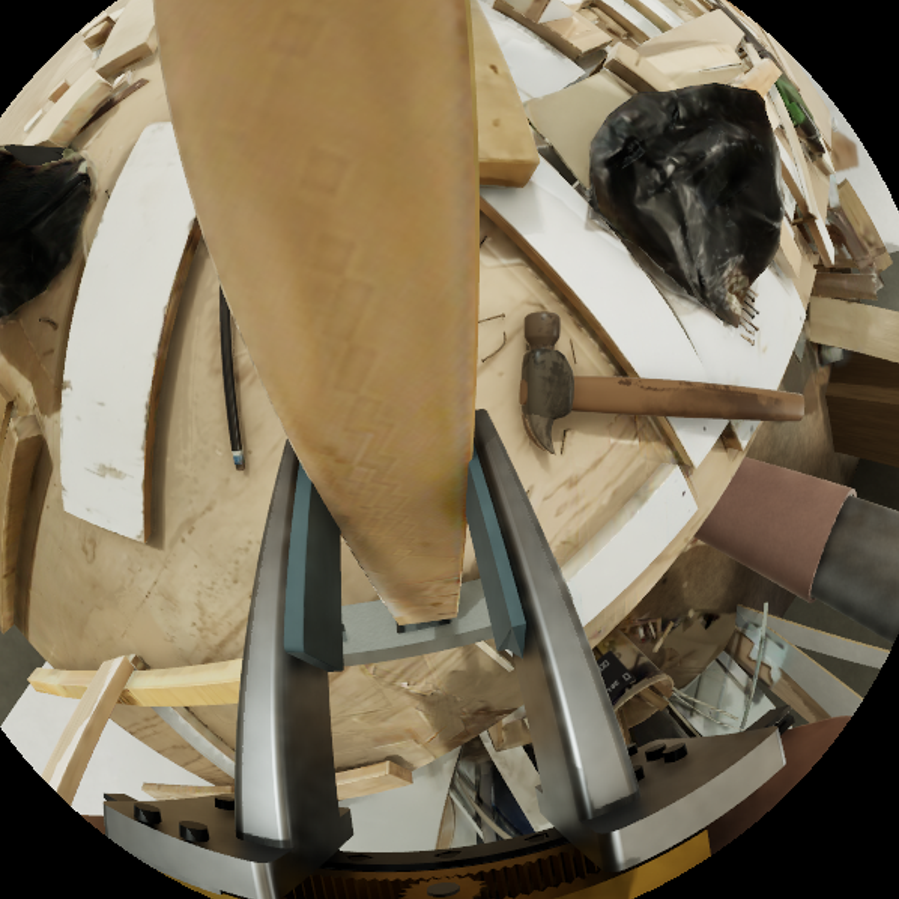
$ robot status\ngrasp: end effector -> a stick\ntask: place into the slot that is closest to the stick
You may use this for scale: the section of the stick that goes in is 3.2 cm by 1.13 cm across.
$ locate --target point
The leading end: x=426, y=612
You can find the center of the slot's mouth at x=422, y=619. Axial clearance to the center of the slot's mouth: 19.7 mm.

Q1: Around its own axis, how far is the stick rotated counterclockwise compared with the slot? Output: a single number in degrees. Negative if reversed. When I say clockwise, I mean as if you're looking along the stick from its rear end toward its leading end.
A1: -4
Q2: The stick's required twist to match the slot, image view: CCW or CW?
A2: CCW
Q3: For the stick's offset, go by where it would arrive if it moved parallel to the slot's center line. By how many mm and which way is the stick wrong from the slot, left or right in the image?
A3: 3 mm right
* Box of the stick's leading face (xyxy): [398, 599, 456, 625]
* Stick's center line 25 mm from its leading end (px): x=423, y=601
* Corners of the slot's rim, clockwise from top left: x=393, y=615, x=447, y=604, x=451, y=622, x=397, y=634
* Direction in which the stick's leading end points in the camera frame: [0.06, 0.67, 0.74]
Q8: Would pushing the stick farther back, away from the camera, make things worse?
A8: No
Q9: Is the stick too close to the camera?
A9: Yes.
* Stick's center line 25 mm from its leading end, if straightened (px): x=423, y=598
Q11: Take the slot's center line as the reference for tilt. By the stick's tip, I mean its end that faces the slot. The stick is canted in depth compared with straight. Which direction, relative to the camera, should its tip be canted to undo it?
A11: Toward the camera
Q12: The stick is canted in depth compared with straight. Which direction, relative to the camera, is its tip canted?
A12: Away from the camera
